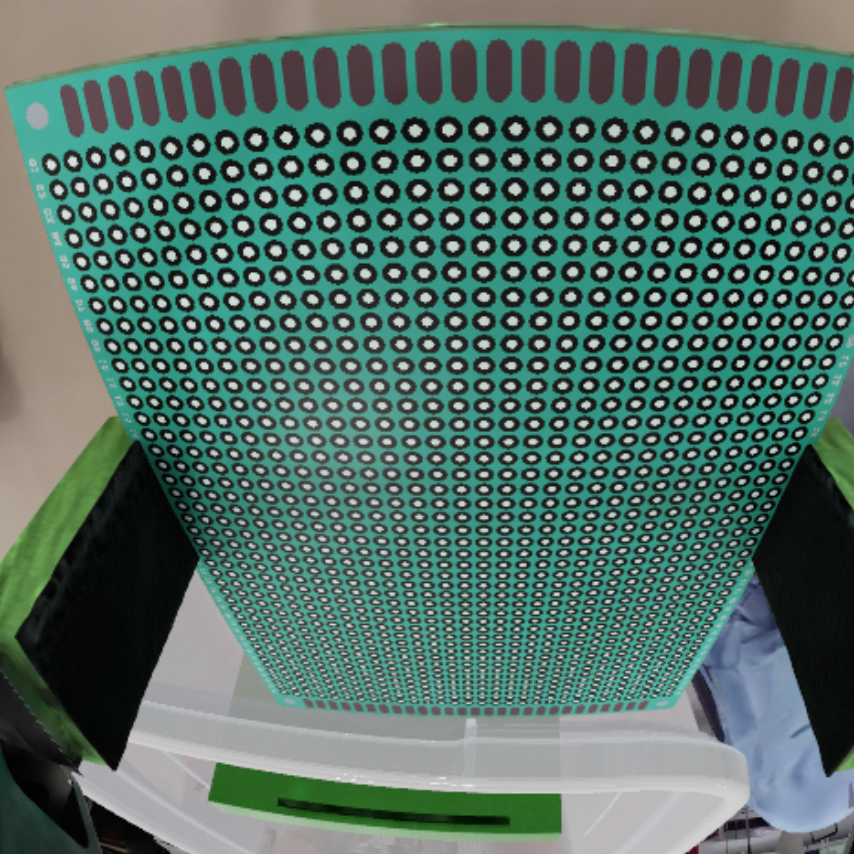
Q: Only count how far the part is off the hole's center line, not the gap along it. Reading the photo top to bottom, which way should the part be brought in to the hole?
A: Toward the top
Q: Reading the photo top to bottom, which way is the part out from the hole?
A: Toward the bottom
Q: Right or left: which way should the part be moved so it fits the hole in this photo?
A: left
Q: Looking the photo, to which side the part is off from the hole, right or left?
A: Right
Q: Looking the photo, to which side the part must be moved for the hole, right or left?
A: Left
